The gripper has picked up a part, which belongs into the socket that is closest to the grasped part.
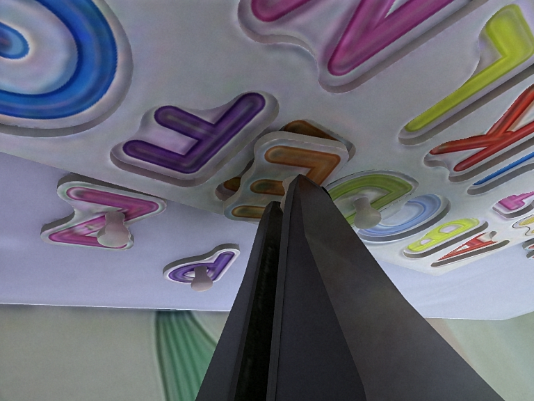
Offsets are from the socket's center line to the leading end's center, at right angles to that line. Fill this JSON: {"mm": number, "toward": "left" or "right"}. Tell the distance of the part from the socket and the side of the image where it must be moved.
{"mm": 1.7, "toward": "right"}
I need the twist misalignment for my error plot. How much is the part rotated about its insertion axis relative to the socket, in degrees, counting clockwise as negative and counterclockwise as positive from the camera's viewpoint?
18°
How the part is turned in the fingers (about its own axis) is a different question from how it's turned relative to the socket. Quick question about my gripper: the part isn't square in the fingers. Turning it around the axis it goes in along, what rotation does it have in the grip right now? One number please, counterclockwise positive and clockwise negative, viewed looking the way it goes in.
15°
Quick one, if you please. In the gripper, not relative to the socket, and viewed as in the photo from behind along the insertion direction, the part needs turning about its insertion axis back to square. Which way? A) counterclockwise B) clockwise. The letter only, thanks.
B
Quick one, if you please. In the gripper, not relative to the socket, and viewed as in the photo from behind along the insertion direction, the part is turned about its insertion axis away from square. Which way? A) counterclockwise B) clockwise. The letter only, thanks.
A
